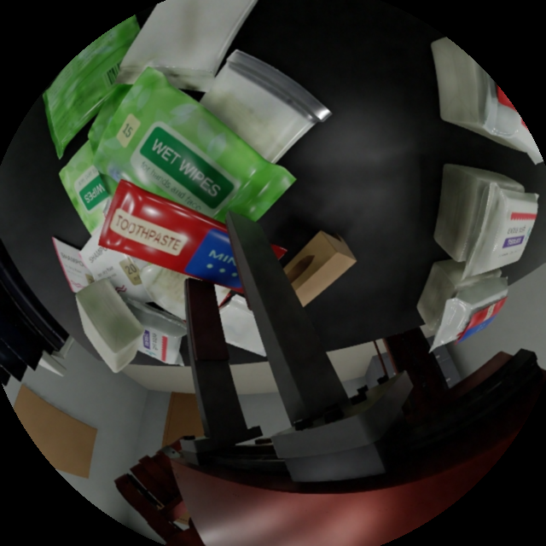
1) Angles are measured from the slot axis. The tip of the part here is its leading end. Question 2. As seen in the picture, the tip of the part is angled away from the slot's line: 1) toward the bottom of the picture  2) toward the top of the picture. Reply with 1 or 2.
1

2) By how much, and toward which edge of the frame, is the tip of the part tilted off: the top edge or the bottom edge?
10° toward the bottom edge

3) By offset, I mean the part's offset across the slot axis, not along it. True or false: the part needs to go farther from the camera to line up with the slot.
False

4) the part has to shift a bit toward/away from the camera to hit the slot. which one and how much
toward, 5.6 mm

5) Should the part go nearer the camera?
Yes

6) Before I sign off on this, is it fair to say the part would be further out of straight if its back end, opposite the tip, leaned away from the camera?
Yes

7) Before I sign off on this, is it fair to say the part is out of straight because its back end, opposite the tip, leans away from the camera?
Yes
